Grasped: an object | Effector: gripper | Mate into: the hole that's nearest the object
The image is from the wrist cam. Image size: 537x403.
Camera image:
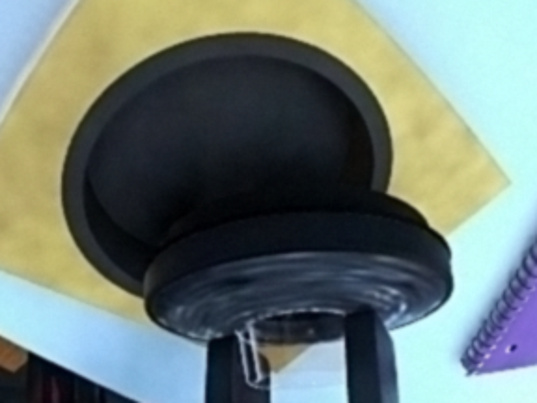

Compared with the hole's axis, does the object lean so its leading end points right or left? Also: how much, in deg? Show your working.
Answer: Leading end at (296, 252)
30 mm back along its center line: (304, 367)
If it were straight, that would be at (330, 342)
The difference has a component of 32.0 px left
At about 4.31 px/mm, that's 32.0 / 4.31 = 7.4 mm
Its tail end leans asin(7.4 / 30) = 14° that way, so its leading end points right
So: 14° right
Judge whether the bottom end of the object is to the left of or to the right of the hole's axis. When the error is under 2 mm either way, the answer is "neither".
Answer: right
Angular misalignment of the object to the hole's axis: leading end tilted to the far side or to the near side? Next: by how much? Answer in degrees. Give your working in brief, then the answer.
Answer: If it were straight, the object would be seen about 45° from end-on
It's seen about 67° from end-on
Its tail end leans 67 - 45 = 22° to the far side, so its leading end points to the near side
So: 22° to the near side
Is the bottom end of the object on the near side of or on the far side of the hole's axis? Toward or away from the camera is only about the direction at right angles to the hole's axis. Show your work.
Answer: Leading end at (296, 252), hole at (233, 194)
Gap along the axis ≈ 15.8 mm
Pushed straight in, it lands at (281, 215)
Its miss has a component of 35.3 px to the far side
Scale that way ≈ 2.84 px/mm
Offset = 35.3 / 2.84 = 12.4 mm
So: far side
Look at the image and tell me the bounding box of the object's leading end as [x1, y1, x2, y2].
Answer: [161, 183, 430, 296]
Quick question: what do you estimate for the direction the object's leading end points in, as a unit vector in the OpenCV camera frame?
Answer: [-0.06, -0.97, 0.25]
